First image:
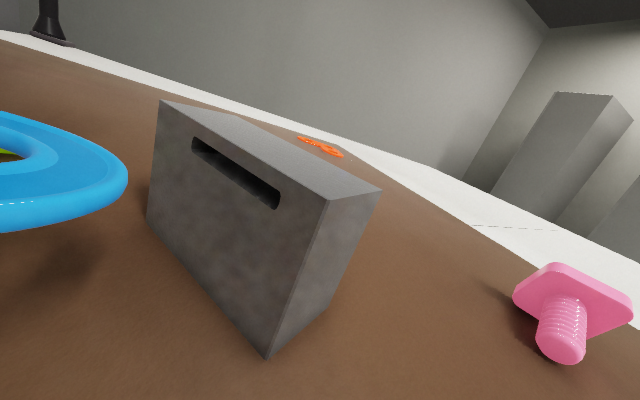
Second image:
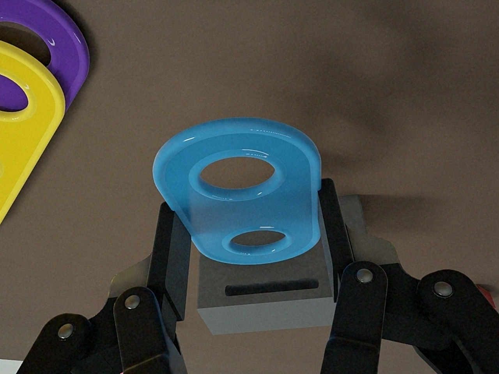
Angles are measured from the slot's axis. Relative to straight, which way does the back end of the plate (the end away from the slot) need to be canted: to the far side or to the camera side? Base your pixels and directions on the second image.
Far side
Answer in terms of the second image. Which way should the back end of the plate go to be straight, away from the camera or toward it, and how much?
Away from the camera, 8 degrees.
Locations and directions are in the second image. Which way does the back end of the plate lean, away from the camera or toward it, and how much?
Toward the camera, 8 degrees.
